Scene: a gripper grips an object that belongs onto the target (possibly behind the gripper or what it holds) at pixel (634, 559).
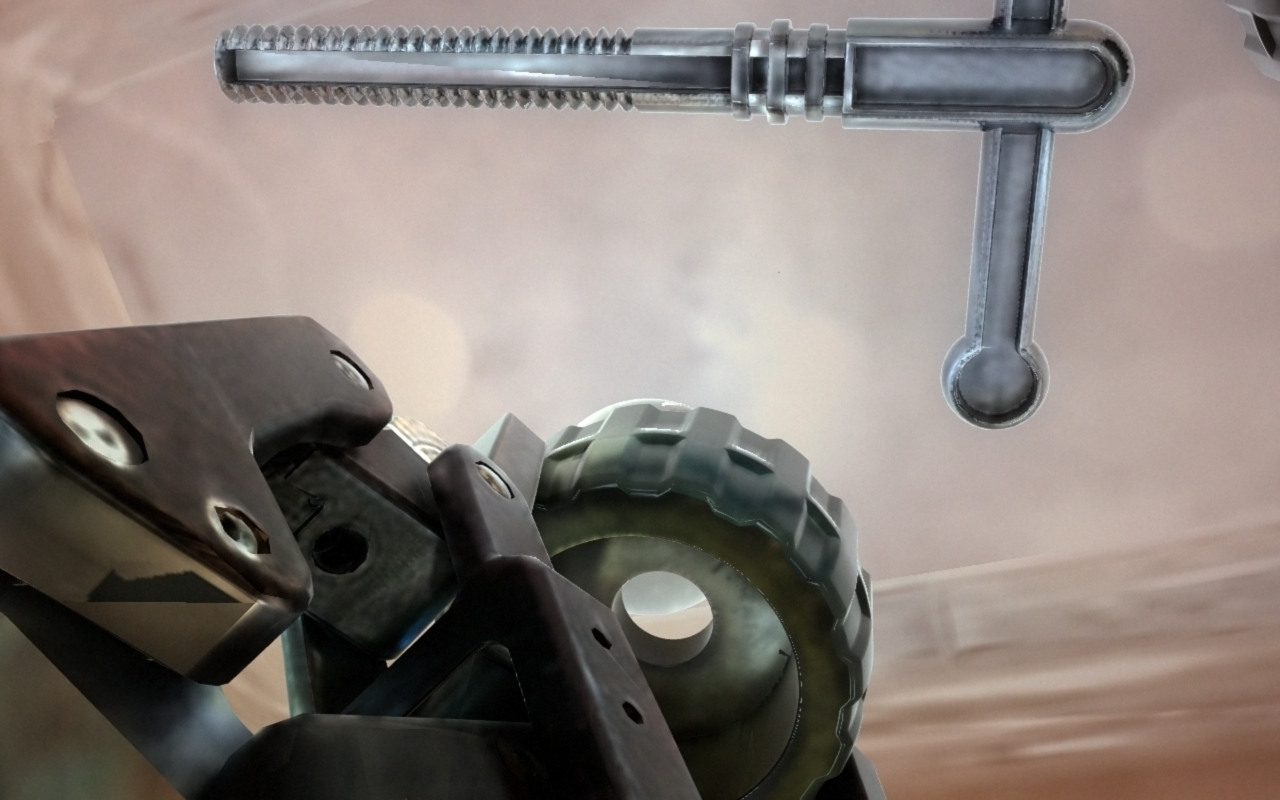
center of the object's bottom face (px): (670, 591)
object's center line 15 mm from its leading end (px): (656, 635)
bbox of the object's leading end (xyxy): [480, 401, 872, 767]
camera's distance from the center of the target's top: 20.0 cm
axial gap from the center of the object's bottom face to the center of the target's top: 6 mm
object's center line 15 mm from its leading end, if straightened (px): (658, 647)
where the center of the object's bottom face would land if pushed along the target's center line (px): (674, 572)
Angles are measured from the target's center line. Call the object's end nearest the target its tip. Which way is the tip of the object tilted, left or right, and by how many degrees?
Right, 3 degrees
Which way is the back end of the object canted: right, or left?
It's canted left.
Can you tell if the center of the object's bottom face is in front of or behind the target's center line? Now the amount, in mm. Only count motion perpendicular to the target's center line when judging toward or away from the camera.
0 mm
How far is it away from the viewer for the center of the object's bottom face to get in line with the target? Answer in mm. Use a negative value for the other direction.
0
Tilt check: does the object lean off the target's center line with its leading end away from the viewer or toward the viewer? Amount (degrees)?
7 degrees away
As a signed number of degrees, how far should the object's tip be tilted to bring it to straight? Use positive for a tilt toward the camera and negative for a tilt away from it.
+7°
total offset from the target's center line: 7 mm
